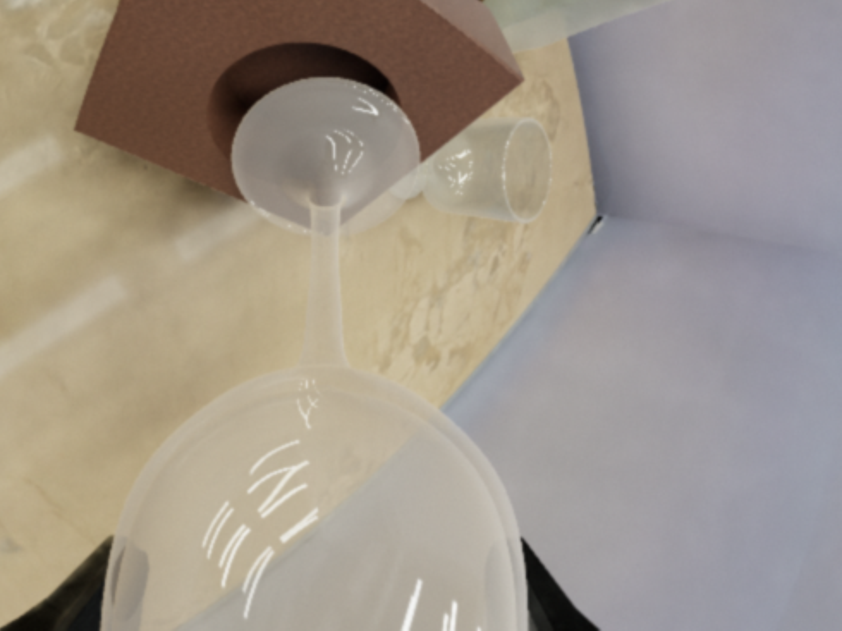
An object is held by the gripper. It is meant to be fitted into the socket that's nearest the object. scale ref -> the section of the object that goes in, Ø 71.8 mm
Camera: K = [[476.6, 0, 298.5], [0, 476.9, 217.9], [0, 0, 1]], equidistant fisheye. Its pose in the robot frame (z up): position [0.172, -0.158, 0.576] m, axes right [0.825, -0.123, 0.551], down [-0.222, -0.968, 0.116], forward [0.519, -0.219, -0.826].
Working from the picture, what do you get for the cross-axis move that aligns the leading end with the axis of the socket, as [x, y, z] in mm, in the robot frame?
[-9.9, 8.9, 1.0]
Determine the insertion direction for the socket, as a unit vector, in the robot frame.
[0.53, 0.64, -0.55]
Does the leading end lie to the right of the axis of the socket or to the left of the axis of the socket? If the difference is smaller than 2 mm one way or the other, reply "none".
Right
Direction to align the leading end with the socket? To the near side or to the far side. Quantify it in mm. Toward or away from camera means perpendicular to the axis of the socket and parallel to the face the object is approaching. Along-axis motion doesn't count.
10.1 mm to the near side
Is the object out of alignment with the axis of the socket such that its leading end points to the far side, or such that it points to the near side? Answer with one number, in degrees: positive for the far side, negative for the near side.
14
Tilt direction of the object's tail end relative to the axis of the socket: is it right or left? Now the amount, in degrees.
0°
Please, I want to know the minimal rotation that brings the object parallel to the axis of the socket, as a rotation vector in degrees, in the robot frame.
[11, -2, 8]
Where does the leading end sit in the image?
(325, 162)
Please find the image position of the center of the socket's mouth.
(304, 125)
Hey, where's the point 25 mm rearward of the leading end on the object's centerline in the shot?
(325, 202)
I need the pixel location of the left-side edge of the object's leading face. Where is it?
(232, 159)
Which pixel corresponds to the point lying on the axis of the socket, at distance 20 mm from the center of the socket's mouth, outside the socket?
(301, 163)
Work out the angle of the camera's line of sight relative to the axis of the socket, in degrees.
43
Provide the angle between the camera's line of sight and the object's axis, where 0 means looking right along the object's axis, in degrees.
33
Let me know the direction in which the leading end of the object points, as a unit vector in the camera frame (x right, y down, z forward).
[0.05, -0.63, 0.77]
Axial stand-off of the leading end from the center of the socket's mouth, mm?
9.5 mm
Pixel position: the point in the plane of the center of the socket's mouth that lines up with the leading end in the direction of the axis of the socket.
(326, 145)
